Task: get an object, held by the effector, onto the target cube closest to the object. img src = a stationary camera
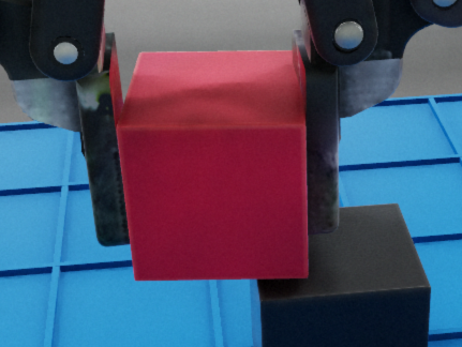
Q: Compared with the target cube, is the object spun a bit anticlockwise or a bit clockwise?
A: clockwise
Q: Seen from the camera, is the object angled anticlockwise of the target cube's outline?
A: No
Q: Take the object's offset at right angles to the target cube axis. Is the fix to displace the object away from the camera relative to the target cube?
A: No
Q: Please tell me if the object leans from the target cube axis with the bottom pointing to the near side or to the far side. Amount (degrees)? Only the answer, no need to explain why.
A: 0.8° to the far side
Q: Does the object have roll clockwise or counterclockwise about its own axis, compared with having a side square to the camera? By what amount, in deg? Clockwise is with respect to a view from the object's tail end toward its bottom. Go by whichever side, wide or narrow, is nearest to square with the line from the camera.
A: 5.2° clockwise
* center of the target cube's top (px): [334, 248]
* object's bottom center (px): [226, 234]
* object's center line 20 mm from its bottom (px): [220, 152]
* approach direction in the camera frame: [0.00, 0.85, 0.52]
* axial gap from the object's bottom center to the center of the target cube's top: 2.6 mm
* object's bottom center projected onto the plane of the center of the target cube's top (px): [226, 244]
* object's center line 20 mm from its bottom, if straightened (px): [221, 151]
